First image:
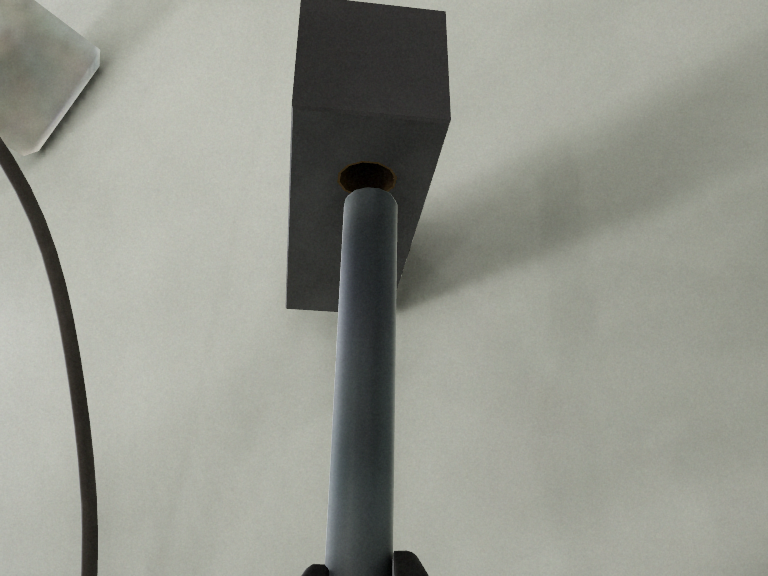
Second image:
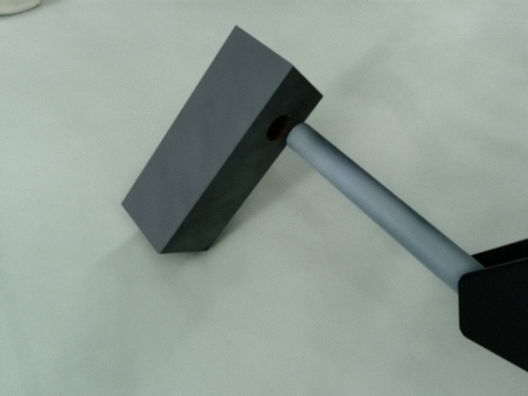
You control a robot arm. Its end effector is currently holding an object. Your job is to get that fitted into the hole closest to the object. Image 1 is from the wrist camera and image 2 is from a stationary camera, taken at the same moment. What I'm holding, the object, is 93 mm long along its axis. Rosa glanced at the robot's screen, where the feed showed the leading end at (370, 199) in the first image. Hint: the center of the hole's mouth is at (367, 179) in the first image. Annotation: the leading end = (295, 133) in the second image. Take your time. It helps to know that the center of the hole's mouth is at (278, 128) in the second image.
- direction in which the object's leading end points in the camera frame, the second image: [-0.63, -0.64, 0.43]
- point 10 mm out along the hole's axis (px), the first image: (366, 223)

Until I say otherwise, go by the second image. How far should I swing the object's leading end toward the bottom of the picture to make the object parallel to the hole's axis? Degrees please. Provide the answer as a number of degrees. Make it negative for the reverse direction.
1
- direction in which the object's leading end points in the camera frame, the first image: [0.02, -0.89, 0.46]
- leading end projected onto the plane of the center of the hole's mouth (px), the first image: (371, 172)

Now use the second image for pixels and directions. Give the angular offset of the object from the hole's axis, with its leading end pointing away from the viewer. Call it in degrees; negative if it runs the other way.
1
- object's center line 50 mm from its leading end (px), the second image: (418, 237)
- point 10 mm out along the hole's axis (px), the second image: (298, 145)
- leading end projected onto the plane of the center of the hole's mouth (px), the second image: (283, 123)

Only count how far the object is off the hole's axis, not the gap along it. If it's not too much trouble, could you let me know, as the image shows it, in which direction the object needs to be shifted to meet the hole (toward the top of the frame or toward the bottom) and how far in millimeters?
Toward the bottom of the frame, 2 mm

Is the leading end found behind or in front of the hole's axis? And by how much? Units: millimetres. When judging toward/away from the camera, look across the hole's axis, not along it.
0 mm

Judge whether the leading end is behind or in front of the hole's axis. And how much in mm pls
0 mm
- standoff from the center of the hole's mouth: 6 mm

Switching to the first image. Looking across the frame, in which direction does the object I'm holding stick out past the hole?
To the right.
